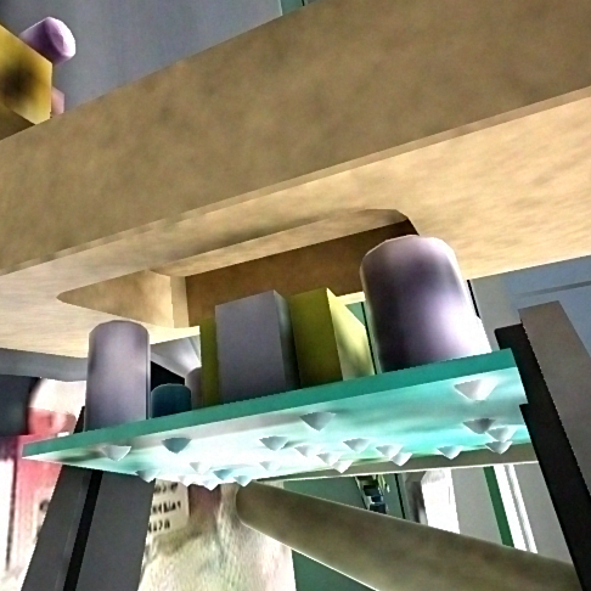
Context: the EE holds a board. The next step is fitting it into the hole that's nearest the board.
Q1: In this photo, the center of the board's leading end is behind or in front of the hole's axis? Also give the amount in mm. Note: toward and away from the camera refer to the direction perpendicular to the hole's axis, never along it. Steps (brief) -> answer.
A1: Leading end at x=288, y=323, hole at x=254, y=285
Gap along the axis ≈ 7.6 mm
Pushed straight in, it lands at x=280, y=272
Its miss has a component of 9.2 px toward the viewer
Scale that way ≈ 1.79 px/mm
Offset = 9.2 / 1.79 = 5.1 mm
=> in front, 5.1 mm
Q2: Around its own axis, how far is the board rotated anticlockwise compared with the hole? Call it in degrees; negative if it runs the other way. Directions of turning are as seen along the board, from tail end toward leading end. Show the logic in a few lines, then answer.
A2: Across its leading end, its midline runs from x=147, y=358 to x=466, y=280
Matched to the hole, that would run from x=147, y=358 to x=466, y=280
So it's rolled about 0°
=> 0
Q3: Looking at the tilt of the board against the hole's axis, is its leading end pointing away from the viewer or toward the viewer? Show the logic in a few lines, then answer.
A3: If it were straight, the board would be seen about 79° from end-on
It's seen about 69° from end-on
Its tail end leans 79 - 69 = 10° toward the viewer, so its leading end points away from the viewer
=> away
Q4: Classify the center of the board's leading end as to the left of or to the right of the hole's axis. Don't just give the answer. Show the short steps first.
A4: Leading end at x=288, y=323, hole at x=254, y=285
Gap along the axis ≈ 7.6 mm
Pushed straight in, it lands at x=280, y=272
Its miss has a component of 27.3 px to the right
Scale that way ≈ 6.67 px/mm
Offset = 27.3 / 6.67 = 4.1 mm
=> right
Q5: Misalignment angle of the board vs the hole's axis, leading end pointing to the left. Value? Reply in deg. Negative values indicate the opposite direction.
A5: -1
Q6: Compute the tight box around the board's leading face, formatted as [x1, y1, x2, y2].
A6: [74, 218, 481, 382]
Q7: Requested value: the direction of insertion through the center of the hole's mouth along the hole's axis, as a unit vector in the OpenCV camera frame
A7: [-0.10, -0.92, 0.37]
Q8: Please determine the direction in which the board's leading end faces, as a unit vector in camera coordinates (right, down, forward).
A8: [-0.06, -0.85, 0.53]
